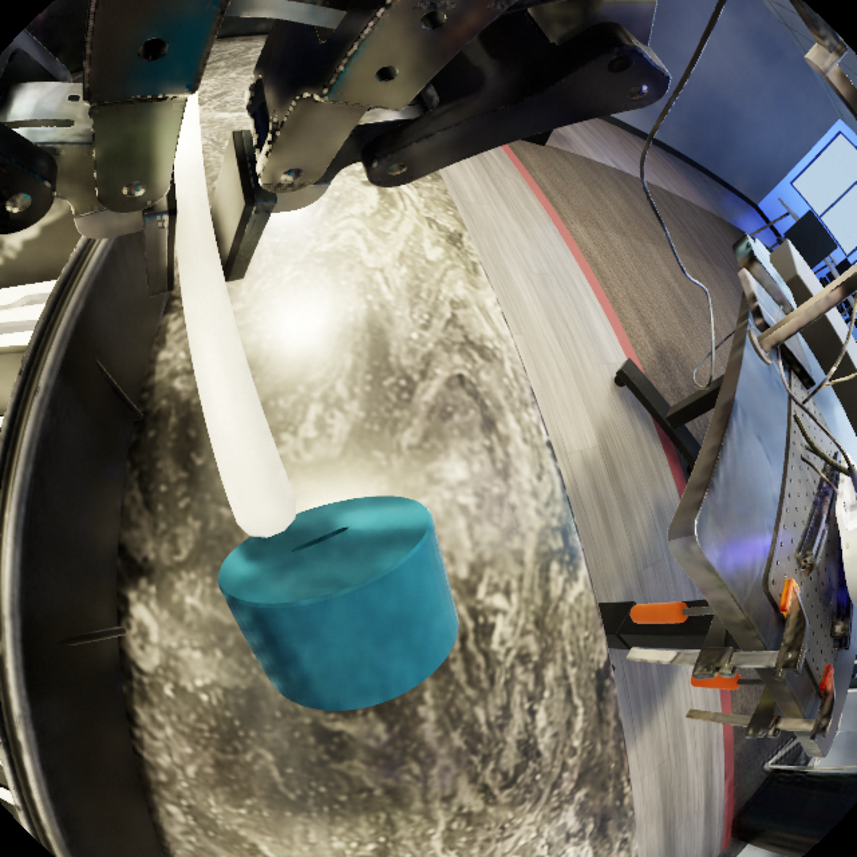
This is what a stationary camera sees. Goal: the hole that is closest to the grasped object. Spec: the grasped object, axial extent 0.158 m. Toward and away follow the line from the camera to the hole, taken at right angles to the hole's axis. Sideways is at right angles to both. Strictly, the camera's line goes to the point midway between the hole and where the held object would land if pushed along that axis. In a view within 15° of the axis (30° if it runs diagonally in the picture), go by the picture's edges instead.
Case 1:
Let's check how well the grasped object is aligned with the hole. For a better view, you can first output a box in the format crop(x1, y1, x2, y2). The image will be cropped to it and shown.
crop(70, 310, 420, 660)
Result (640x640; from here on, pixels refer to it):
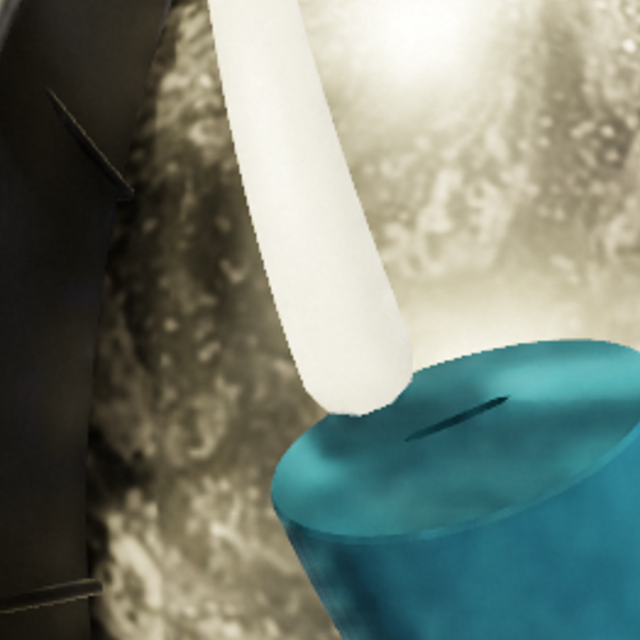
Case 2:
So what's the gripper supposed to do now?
Swing the grasped object's back end 3° to the right and 14° nearer to the camera, pivoting on its leading end. Move the grasped object 8.3 mm to the right and 4.2 mm further from the camera. Then slide it straight in.
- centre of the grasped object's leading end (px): (377, 408)
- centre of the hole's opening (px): (459, 418)
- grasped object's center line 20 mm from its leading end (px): (309, 231)
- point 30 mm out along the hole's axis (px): (380, 163)
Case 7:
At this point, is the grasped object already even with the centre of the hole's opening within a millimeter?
no
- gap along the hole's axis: 5.7 mm
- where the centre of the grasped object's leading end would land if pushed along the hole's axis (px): (395, 456)
